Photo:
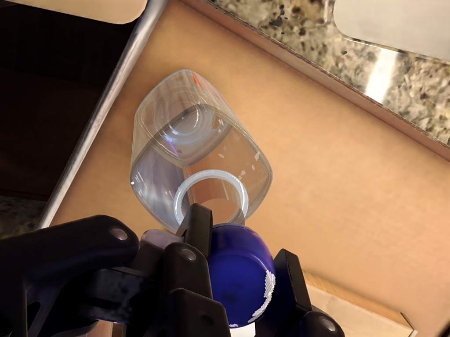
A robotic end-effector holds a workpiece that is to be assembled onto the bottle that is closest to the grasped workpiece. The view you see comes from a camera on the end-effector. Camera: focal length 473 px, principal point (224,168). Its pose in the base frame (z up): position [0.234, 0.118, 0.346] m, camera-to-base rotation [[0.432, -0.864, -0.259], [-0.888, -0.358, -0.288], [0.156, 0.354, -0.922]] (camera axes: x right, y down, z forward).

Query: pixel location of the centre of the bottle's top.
(217,224)
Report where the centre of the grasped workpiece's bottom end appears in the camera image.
(227,260)
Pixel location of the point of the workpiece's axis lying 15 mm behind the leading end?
(230,280)
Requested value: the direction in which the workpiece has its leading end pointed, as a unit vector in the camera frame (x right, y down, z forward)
[-0.04, -0.24, 0.97]
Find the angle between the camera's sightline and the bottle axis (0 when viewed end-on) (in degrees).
28.8
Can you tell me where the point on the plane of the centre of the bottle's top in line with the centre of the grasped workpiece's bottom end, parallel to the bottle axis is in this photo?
(217,225)
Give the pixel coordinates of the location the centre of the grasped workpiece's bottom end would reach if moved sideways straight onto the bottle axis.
(227,259)
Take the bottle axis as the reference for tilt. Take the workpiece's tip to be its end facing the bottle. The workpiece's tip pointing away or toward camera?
away
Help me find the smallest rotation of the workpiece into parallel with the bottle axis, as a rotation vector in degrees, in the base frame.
[9, -3, 0]
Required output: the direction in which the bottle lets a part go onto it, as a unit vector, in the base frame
[0.00, 0.00, -1.00]
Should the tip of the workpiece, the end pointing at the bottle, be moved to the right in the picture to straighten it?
No
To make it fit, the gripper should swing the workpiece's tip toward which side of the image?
Left
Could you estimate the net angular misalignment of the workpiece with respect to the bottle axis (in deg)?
9.5
